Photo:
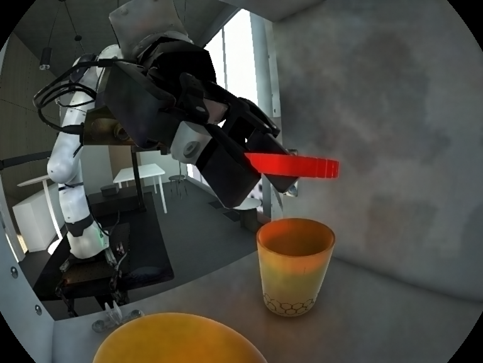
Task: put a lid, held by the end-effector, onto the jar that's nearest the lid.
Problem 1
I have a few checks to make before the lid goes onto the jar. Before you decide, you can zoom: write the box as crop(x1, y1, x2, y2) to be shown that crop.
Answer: crop(190, 140, 390, 340)
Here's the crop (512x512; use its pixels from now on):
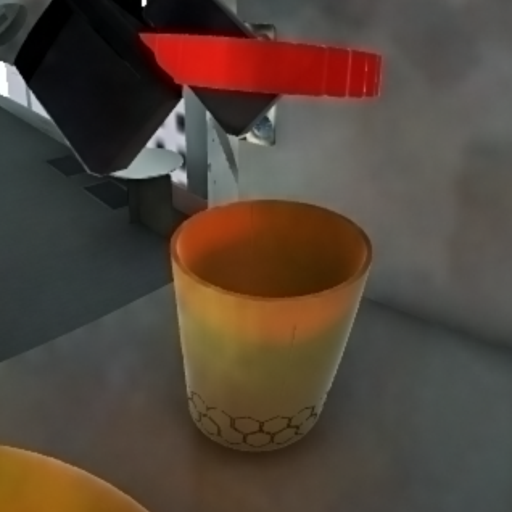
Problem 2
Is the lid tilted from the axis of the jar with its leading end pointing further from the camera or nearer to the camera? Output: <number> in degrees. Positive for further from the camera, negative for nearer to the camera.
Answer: -8
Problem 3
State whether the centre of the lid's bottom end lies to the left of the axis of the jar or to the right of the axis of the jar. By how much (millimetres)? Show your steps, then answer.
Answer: Leading end at (251, 82), jar at (272, 241)
Gap along the axis ≈ 35.3 mm
Pushed straight on, it lands at (247, 242)
Its miss has a component of 24.0 px to the left
Scale that way ≈ 4.52 px/mm
Offset = 24.0 / 4.52 = 5.3 mm
Answer: left, 5.3 mm
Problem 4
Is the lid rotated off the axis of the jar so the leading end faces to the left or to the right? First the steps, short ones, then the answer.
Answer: Leading end at (251, 82)
10 mm back along its center line: (254, 31)
If it were straight, that would be at (250, 31)
The difference has a component of 4.5 px to the right
At about 5.12 px/mm, that's 4.5 / 5.12 = 0.9 mm
Its top leans asin(0.9 / 10) = 5° that way, so its leading end points to the left
Answer: left
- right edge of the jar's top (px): (372, 242)
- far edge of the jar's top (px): (272, 198)
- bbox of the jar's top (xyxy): [170, 199, 372, 301]
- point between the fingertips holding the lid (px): (224, 130)
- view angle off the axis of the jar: 61°
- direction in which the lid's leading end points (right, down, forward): [-0.06, 0.99, 0.12]
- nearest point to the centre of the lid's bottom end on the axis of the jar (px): (277, 81)
